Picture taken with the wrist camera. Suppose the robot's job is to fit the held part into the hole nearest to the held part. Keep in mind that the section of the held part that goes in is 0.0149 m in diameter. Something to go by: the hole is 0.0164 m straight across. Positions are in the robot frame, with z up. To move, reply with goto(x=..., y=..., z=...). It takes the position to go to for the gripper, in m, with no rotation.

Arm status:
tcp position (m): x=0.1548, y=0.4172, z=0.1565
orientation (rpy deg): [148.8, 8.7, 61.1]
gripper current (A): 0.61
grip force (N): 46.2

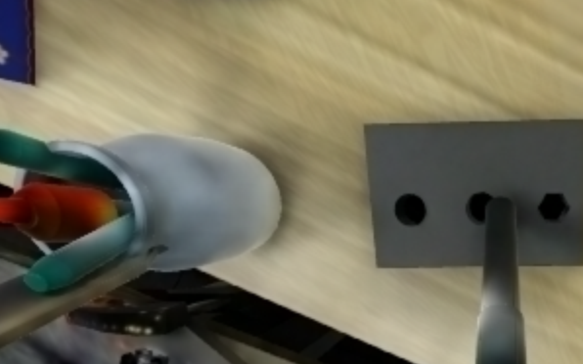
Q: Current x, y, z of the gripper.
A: x=0.1548, y=0.4172, z=0.1565
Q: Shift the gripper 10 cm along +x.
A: goto(x=0.2548, y=0.4172, z=0.1565)
